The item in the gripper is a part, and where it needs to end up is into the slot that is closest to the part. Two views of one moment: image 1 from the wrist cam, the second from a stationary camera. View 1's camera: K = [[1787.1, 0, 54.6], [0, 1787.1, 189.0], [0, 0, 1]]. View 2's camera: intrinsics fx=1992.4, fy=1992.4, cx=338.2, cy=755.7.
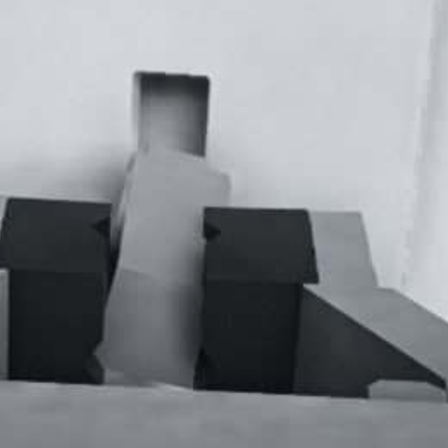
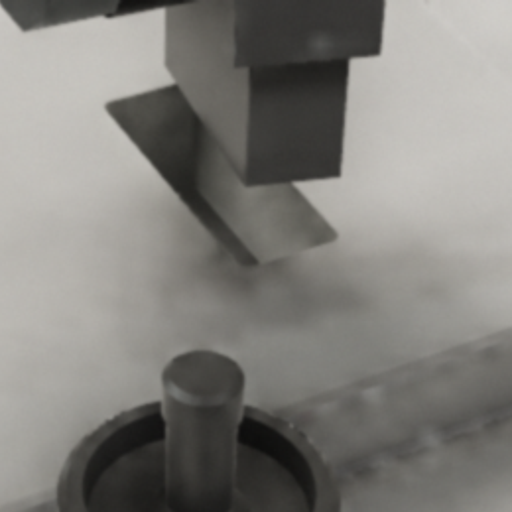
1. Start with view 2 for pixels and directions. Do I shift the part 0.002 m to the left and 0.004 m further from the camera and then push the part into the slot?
Not yet. Tilt the part's rear end 9.1° nearer to the camera, pivoting on its leading end. Roll it 11.7° anticlockwise, as seen from its rear end. Then make that move, and guide it straight in.

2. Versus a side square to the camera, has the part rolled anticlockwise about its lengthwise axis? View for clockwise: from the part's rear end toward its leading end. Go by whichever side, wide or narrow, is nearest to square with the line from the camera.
Yes

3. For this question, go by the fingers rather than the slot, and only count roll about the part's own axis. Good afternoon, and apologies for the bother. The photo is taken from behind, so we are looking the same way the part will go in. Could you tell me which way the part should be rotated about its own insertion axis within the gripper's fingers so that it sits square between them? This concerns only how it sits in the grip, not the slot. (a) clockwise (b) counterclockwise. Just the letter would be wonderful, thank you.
b
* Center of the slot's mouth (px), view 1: (166, 167)
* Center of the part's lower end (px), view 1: (155, 234)
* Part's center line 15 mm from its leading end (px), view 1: (153, 286)
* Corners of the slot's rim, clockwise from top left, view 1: (132, 71), (210, 77), (199, 258), (124, 252)
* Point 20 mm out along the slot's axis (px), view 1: (148, 254)
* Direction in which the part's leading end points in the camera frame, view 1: [0.06, -0.30, 0.95]
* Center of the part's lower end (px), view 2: (249, 118)
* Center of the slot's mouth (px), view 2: (218, 168)
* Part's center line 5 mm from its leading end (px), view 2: (252, 45)
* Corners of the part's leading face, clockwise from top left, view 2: (163, 64), (253, 57), (341, 177), (244, 187)
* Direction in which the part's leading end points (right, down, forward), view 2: [-0.07, 0.73, 0.68]
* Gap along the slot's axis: 0.007 m
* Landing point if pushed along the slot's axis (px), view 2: (244, 205)
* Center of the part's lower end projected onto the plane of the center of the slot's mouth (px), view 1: (161, 205)

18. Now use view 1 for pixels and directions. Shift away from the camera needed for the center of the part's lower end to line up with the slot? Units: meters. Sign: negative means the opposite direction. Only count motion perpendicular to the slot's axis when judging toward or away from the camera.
-0.004

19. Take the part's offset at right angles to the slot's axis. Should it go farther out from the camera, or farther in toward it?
Farther in toward the camera, 4 mm.

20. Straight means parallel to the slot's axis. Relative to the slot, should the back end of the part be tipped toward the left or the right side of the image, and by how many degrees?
Toward the left side, 3.2 degrees

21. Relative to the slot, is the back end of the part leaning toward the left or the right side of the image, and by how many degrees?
Toward the right side, 3.2 degrees
